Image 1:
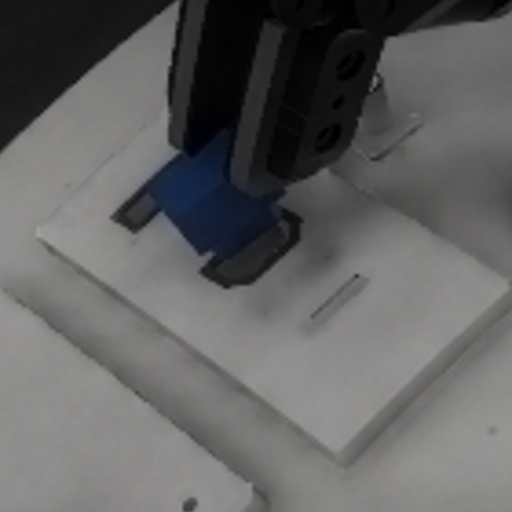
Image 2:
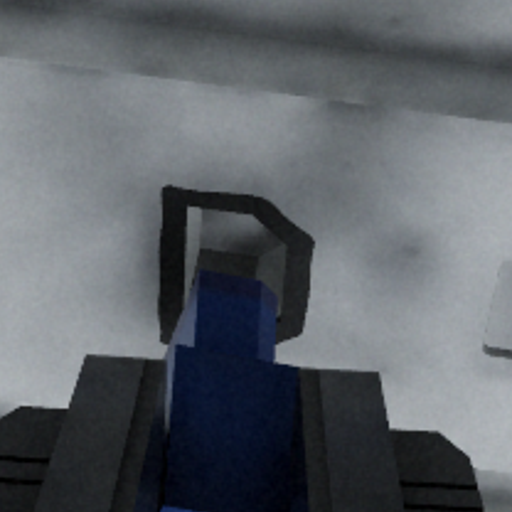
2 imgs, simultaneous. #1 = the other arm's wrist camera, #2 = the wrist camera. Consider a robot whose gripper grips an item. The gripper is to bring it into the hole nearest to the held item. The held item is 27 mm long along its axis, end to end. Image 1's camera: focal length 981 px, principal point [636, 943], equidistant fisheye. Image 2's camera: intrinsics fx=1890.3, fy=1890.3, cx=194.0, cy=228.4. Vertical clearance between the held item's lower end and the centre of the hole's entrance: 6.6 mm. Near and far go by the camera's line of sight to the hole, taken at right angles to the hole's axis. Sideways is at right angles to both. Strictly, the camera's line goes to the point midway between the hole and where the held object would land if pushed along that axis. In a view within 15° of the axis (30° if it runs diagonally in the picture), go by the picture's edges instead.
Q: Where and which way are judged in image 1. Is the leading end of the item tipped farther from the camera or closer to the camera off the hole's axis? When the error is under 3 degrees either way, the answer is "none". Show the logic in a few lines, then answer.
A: If it were straight, the item would be seen about 44° from end-on
It's seen about 36° from end-on
Its rear end leans 44 - 36 = 8° closer to the camera, so its leading end points farther from the camera
Answer: farther

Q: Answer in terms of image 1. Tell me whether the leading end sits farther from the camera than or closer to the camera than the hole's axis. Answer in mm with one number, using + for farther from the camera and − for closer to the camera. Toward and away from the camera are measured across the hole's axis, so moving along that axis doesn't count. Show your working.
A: Image 1: leading end at [245, 230], hole at [255, 248]
Image 2: leading end at [219, 326], hole at [233, 277]
Let g be the gap along the axis, d the offset away from image 1's camera, and s the offset to the right in image 1
s ≈ 0.2 mm
In image 1 it looks 4.8 mm out along the axis: 0.67 g + 0.74 d = 4.8
In image 2 it looks 4.8 mm out along the axis: 0.75 g - 0.16 d - 0.64 s = 4.8
Solving: g = 6.7 mm, d = 0.5 mm
Answer: +0.5

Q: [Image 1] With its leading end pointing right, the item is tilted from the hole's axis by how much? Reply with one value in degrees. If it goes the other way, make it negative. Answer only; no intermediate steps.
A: +3
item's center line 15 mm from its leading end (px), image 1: [222, 197]
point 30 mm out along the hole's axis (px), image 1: [208, 167]
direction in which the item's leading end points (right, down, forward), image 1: [-0.04, -0.20, 0.98]
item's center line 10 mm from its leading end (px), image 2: [214, 414]
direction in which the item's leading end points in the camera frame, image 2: [0.06, -0.79, 0.62]
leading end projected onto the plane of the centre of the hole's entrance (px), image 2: [230, 275]
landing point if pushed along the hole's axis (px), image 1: [255, 246]
